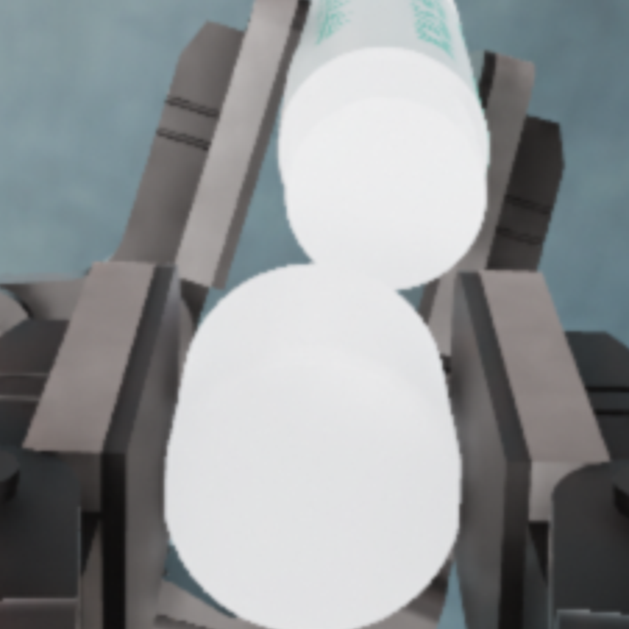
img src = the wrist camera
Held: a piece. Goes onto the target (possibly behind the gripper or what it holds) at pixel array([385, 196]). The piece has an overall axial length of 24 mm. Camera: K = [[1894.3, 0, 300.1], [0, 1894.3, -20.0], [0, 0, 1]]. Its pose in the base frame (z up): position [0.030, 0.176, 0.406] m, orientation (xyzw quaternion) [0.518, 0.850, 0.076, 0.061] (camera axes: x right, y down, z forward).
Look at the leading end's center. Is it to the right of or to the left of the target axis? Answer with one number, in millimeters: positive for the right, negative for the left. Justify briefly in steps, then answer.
Leading end at (313,390), target at (385,196)
Gap along the axis ≈ 22.7 mm
Pushed straight on, it lands at (317,300)
Its miss has a component of 68.3 px to the left
Scale that way ≈ 9.91 px/mm
Offset = 68.3 / 9.91 = 6.9 mm
Answer: -6.9
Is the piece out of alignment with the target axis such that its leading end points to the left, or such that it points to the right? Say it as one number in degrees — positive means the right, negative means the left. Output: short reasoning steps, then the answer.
Leading end at (313,390)
20 mm back along its center line: (313,476)
If it were straight, that would be at (308,492)
The difference has a component of 4.6 px to the right
At about 12.59 px/mm, that's 4.6 / 12.59 = 0.4 mm
Its rear end leans asin(0.4 / 20) = 1° that way, so its leading end points to the left
Answer: -1
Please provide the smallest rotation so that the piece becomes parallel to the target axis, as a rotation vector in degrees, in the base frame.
[-1, 4, 0]
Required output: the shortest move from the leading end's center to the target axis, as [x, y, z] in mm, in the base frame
[-13.0, 1.0, 0.0]
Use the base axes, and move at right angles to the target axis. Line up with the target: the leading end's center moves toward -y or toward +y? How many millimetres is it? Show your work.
Move to the right ≈ 6.9 mm, along [-0.46, 0.89, 0.00]
Move away from the viewer ≈ -11.0 mm, along [0.89, 0.46, 0.00]
y: 6.9 × 0.89 + -11.0 × 0.46 = 1.1 mm
Answer: +y, 1.1 mm
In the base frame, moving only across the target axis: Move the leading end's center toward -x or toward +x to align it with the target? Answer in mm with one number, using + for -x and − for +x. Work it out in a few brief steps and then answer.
Move to the right ≈ 6.9 mm, along [-0.46, 0.89, 0.00]
Move away from the viewer ≈ -11.0 mm, along [0.89, 0.46, 0.00]
x: 6.9 × -0.46 + -11.0 × 0.89 = -13.0 mm
Answer: 13.0
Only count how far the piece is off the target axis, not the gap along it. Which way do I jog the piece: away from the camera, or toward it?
toward
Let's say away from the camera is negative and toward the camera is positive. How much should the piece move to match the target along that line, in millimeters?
+11.0 mm
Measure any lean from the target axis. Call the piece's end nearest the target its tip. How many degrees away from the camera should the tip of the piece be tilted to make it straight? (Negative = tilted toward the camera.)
-4°
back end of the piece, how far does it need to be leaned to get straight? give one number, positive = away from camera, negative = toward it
+4°
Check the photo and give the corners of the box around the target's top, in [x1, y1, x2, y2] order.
[284, 98, 486, 290]
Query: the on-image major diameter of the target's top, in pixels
202 px
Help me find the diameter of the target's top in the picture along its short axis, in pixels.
192 px
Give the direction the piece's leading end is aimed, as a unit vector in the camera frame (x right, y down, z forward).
[0.01, -0.13, 0.99]
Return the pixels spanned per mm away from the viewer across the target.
9.6
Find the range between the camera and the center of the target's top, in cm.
19.2 cm
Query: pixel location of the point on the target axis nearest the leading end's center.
(390,273)
